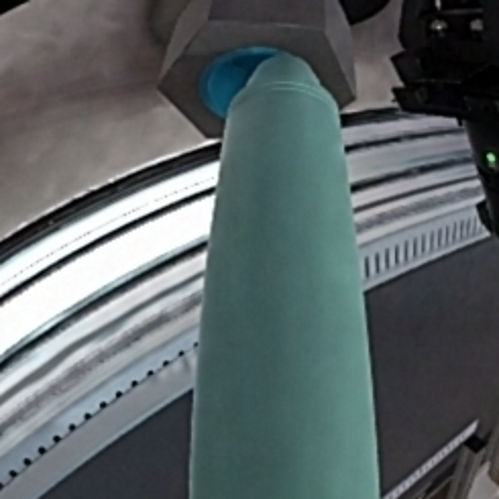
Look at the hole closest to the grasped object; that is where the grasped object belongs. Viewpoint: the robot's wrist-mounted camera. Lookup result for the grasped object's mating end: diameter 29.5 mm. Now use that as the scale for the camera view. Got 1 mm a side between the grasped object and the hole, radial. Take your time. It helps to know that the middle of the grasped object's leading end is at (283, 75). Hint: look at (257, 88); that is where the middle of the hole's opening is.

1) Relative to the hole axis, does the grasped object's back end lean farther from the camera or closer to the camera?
closer
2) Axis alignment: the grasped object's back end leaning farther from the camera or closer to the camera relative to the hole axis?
closer
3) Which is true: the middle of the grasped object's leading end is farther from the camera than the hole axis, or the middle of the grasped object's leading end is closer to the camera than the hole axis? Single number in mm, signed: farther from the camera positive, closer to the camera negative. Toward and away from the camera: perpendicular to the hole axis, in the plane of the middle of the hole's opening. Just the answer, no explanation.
-9.1
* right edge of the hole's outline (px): (306, 91)
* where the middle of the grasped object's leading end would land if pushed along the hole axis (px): (283, 70)
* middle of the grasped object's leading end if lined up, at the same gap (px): (256, 93)
